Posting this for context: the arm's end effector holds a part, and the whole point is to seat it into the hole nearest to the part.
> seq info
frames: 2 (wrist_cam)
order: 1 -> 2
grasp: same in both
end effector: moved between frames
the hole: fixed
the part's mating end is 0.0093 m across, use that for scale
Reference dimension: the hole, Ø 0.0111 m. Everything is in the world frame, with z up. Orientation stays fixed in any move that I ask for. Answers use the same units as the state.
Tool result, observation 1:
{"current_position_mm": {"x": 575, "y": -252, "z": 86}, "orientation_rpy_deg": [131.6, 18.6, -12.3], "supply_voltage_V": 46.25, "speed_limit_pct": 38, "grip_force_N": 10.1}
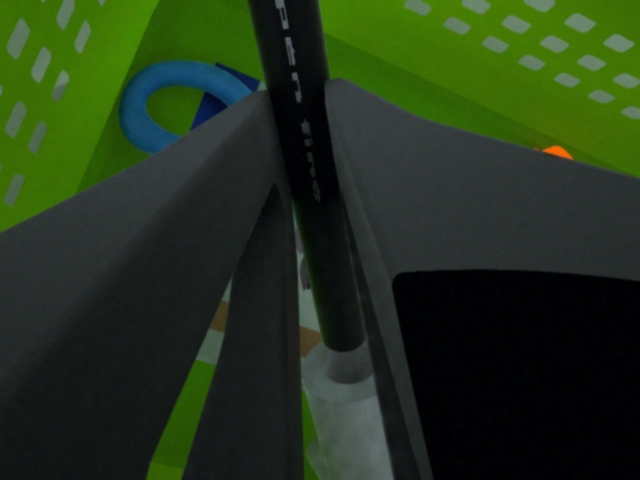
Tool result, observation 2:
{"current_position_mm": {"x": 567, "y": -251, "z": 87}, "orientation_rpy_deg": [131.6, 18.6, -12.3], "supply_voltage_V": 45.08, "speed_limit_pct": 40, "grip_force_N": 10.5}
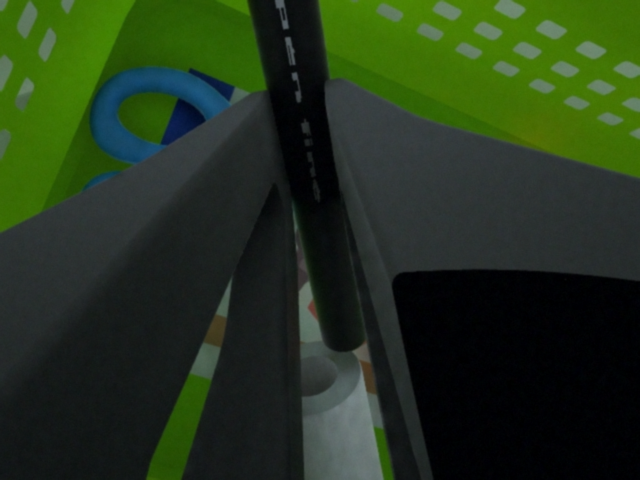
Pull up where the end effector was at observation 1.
{"x": 575, "y": -252, "z": 86}
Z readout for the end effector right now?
87 mm
